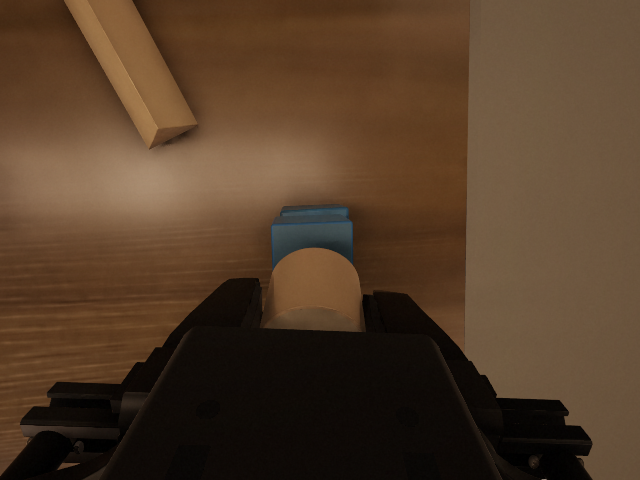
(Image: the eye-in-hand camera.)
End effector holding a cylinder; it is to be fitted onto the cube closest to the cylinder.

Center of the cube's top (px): (313, 262)
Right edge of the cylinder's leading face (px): (359, 286)
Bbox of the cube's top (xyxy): [269, 220, 354, 302]
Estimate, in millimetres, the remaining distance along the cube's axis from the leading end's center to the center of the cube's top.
Unclear when looking along the axis: about 1 to 15 mm. A side view would help.
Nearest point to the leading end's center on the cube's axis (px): (314, 267)
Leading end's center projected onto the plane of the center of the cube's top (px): (313, 278)
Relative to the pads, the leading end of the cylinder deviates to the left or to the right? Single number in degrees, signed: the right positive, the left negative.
0
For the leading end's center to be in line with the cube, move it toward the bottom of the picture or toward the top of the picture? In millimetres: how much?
Up, 6.0 mm
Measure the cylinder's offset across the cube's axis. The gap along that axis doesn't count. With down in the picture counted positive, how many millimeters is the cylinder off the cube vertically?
6.0 mm
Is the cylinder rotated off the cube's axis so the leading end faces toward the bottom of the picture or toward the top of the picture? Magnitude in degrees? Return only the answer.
Up, 20°
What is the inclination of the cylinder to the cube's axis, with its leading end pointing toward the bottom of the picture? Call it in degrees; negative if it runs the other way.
-20
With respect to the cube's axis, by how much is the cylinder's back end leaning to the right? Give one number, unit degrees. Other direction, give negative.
-5
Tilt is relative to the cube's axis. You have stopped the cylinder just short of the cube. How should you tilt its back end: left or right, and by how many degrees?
Right, 5°
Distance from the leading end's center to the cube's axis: 6.0 mm
